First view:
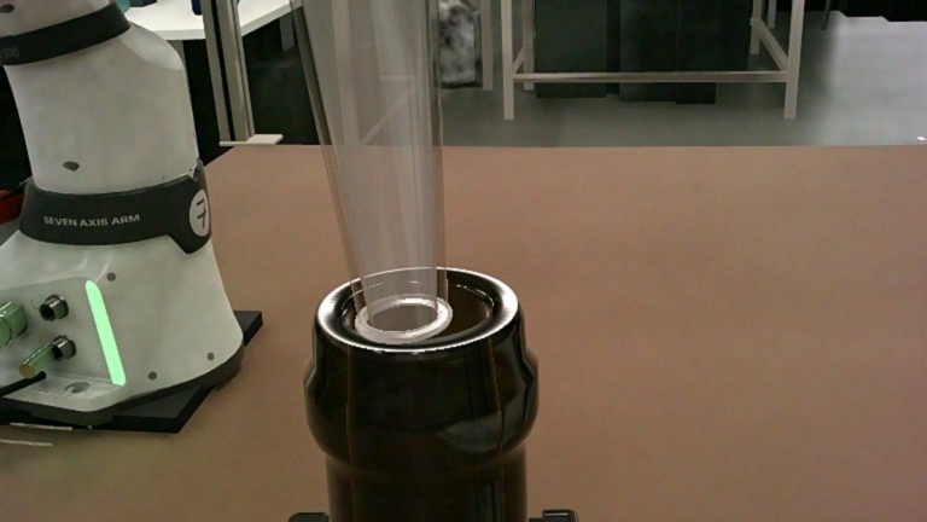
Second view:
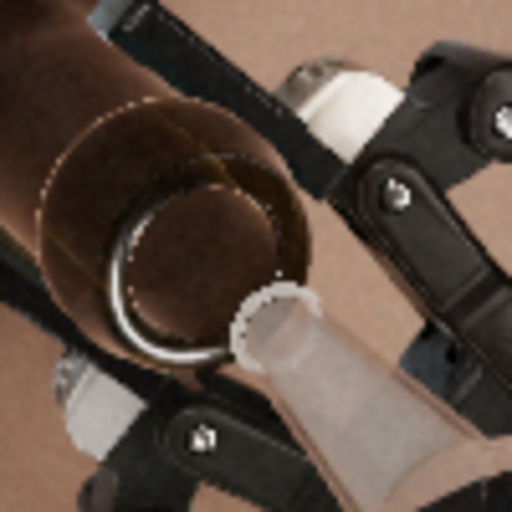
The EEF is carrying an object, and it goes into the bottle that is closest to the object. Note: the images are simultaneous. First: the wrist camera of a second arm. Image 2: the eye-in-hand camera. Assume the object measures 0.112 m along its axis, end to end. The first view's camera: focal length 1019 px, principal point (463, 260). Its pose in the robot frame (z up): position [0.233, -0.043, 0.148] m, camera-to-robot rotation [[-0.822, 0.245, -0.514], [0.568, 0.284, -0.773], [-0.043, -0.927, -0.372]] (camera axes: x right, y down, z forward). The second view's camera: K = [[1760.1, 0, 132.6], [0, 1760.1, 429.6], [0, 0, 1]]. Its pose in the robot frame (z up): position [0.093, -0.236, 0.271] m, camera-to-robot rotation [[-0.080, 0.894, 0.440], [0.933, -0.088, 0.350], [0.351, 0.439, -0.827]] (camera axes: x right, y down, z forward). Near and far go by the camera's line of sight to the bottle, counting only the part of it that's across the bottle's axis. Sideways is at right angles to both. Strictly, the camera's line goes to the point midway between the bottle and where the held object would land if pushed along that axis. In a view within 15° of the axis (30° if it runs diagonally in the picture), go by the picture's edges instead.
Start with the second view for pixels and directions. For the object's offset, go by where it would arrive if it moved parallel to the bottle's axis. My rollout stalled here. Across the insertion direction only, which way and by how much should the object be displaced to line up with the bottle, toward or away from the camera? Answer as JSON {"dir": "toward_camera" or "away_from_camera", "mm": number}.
{"dir": "toward_camera", "mm": 11.2}
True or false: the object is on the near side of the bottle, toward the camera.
False
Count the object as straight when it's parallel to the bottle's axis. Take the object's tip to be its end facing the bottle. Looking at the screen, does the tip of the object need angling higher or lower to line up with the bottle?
Lower
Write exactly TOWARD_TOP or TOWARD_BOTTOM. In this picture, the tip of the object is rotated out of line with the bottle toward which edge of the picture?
TOWARD_TOP
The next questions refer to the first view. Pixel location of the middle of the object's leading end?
(404, 323)
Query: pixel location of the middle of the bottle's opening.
(417, 306)
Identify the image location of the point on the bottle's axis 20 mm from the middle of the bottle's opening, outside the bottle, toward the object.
(408, 165)
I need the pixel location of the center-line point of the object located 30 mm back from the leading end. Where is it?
(375, 88)
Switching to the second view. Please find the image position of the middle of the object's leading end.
(274, 326)
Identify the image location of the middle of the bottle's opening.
(207, 267)
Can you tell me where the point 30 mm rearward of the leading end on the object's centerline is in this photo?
(385, 446)
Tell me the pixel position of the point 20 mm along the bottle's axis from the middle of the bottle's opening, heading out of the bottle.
(277, 332)
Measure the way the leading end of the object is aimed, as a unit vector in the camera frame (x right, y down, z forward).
[-0.34, -0.48, 0.81]
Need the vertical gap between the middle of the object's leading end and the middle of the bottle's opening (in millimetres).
2.7 mm
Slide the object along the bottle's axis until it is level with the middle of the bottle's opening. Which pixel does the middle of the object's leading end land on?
(265, 317)
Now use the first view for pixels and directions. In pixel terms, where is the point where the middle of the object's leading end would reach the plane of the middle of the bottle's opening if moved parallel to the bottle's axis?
(405, 343)
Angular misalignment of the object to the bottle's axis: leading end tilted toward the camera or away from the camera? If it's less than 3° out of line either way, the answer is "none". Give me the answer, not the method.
none
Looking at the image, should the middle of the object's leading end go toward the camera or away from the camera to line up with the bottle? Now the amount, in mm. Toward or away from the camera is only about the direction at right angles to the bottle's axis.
Away, 11.0 mm
